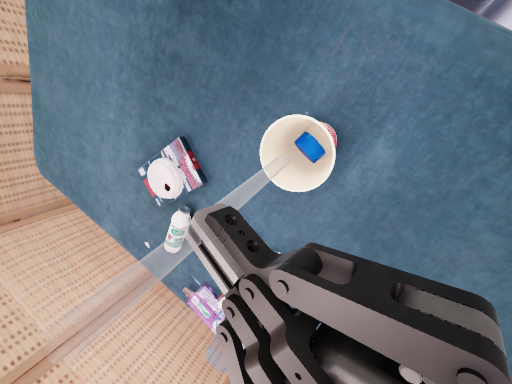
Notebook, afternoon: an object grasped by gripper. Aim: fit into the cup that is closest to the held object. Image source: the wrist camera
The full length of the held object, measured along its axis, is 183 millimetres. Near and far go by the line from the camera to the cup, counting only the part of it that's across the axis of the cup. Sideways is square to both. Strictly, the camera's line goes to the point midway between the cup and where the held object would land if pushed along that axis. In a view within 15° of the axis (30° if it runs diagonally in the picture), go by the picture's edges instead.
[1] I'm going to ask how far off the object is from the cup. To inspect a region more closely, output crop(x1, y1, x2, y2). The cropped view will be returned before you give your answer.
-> crop(210, 60, 370, 220)
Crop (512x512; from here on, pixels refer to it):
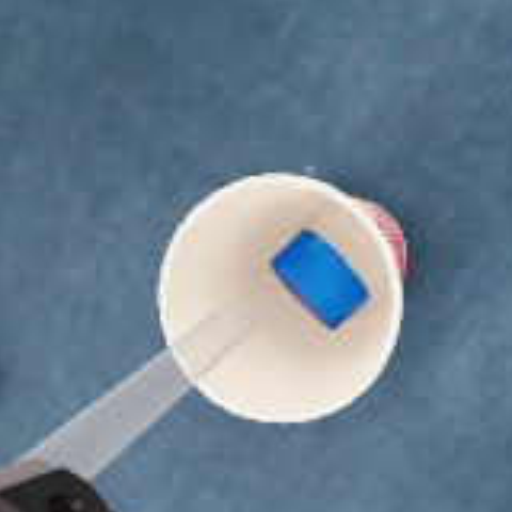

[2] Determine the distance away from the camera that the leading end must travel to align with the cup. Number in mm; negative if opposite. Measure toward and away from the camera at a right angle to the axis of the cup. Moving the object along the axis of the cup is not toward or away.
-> -0.5

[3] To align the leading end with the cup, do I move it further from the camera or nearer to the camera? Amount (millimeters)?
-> Nearer, 0.5 mm

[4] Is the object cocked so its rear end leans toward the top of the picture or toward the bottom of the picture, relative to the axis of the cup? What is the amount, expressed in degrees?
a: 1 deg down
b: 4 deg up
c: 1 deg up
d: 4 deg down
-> d

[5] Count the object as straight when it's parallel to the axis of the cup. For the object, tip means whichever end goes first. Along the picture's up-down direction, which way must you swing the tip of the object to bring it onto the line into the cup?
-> Downward

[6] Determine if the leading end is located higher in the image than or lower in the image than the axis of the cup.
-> Higher

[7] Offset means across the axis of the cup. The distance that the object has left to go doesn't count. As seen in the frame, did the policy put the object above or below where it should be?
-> Above

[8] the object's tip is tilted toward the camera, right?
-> yes

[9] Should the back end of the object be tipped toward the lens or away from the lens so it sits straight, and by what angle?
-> Toward the lens, 4°

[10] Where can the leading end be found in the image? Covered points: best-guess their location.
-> [236, 320]

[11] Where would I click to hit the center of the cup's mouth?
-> [270, 305]

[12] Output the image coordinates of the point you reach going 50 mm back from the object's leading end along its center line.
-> [160, 382]

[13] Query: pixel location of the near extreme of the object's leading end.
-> [252, 310]

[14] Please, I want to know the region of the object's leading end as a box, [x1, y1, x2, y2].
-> [218, 301, 255, 338]

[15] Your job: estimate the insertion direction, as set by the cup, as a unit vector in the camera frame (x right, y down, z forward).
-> [0.43, -0.31, 0.85]

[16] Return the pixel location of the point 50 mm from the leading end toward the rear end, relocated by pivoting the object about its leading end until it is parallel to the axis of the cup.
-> [164, 363]

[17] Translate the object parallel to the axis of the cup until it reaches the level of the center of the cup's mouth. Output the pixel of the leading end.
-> [267, 302]
